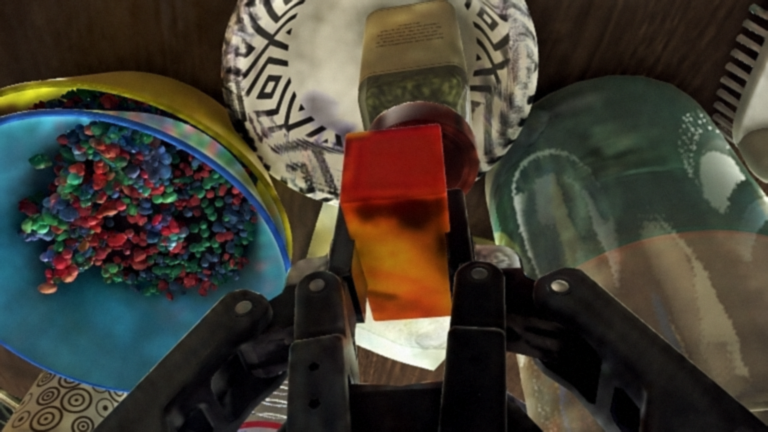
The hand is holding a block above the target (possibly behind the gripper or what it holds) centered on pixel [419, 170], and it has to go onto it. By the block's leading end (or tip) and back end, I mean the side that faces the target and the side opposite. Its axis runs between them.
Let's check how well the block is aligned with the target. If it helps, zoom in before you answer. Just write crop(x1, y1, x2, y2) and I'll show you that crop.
crop(240, 40, 540, 340)
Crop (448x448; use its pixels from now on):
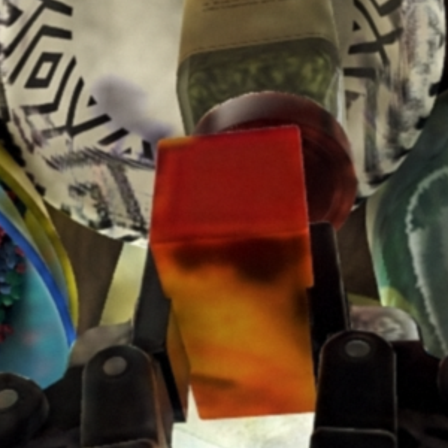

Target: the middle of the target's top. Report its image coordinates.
(268, 194)

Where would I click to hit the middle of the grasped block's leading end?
(244, 234)

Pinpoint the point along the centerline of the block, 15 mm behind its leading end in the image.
(245, 284)

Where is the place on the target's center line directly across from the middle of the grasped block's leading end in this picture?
(270, 256)

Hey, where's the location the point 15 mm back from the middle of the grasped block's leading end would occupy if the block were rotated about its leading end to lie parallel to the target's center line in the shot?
(244, 280)

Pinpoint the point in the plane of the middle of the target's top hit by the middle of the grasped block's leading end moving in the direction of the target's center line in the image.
(244, 172)

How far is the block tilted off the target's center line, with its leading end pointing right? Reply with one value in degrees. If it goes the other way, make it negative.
-1

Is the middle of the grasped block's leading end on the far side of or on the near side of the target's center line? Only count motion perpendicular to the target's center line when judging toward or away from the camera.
near side

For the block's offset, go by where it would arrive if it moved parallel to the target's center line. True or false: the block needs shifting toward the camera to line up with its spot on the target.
False

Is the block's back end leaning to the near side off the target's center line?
no

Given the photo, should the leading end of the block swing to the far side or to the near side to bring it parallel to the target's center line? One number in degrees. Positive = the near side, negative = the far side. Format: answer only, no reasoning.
-5

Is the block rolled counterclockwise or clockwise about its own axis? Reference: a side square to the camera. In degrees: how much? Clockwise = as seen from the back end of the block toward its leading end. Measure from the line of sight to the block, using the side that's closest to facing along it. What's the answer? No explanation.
6° counterclockwise

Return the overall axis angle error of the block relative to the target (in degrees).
5
